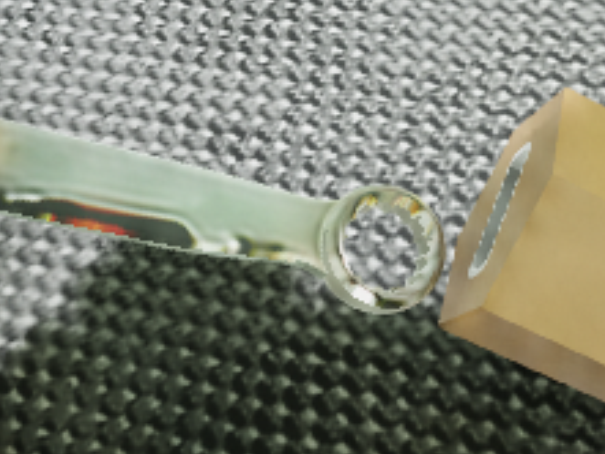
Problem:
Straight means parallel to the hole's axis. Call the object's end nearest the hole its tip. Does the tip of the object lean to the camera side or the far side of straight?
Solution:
It leans to the far side, by 10°.
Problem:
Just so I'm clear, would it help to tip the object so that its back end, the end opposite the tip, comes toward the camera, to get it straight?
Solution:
No
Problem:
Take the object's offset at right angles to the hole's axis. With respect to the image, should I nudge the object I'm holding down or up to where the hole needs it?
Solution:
up
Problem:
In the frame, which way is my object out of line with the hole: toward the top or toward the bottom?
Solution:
bottom
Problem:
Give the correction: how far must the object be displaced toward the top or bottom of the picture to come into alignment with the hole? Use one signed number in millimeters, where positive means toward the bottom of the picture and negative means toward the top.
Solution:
-9.3 mm
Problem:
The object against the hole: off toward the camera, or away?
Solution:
away
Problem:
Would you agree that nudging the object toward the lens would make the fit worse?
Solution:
No
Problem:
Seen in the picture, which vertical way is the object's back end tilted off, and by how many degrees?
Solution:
Down, 10°
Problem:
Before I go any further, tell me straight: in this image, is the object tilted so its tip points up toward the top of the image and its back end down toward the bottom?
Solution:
Yes
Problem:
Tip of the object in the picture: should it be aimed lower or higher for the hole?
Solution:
lower
